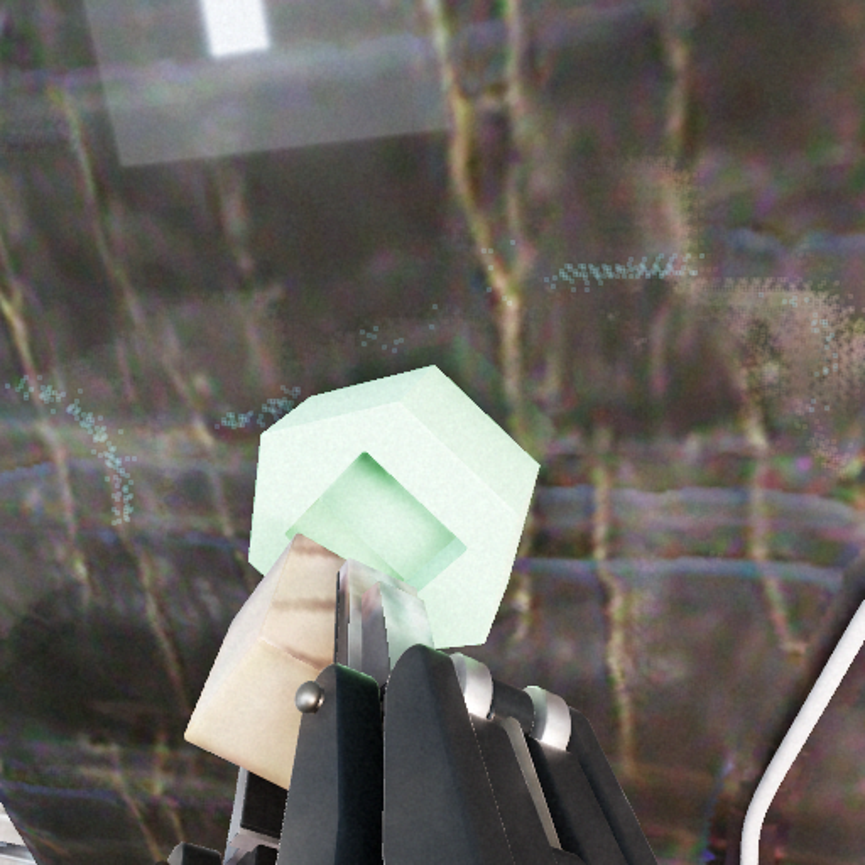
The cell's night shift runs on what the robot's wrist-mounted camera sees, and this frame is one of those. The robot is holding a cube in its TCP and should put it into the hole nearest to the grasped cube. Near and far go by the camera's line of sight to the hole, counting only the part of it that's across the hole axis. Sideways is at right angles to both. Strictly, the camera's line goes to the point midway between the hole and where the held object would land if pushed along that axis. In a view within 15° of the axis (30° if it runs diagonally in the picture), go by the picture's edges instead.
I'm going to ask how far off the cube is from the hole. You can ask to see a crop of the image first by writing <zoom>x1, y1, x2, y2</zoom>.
<zoom>90, 380, 490, 780</zoom>
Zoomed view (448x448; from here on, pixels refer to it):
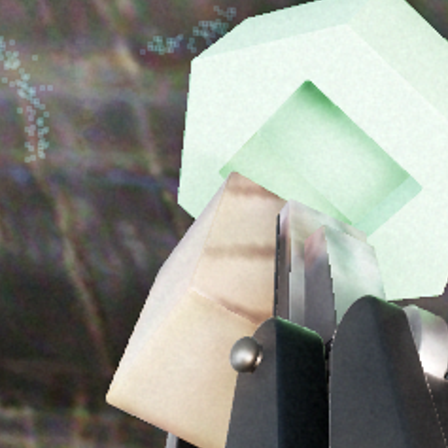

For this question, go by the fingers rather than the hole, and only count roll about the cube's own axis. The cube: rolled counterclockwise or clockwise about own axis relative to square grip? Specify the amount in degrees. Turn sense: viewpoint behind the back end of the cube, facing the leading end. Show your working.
Across its leading end, its midline runs from (194, 220) to (321, 290)
Square in the fingers, that would run from (194, 220) to (321, 290)
So it's rolled about 0°
Answer: 0°

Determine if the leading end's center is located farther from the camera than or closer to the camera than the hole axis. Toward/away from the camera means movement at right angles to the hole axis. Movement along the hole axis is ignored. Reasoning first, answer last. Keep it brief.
Leading end at (259, 256), hole at (317, 180)
Gap along the axis ≈ 18.6 mm
Pushed straight in, it lands at (294, 208)
Its miss has a component of 35.9 px farther from the camera
Scale that way ≈ 3.74 px/mm
Offset = 35.9 / 3.74 = 9.6 mm
Answer: farther

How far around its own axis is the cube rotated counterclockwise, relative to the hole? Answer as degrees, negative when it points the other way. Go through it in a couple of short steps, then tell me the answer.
Across its leading end, its midline runs from (194, 220) to (321, 290)
Matched to the hole, that would run from (198, 215) to (317, 295)
So it's rolled about 6° counterclockwise
Answer: 6

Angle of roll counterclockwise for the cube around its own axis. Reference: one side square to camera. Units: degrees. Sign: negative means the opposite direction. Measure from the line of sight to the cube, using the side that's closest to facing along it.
-19
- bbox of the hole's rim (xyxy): [217, 77, 424, 273]
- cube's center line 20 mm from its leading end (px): (239, 327)
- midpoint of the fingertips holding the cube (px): (271, 293)
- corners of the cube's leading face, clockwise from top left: (233, 167), (363, 241), (282, 336), (158, 270)
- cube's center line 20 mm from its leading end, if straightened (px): (213, 319)
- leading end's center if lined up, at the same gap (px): (283, 226)
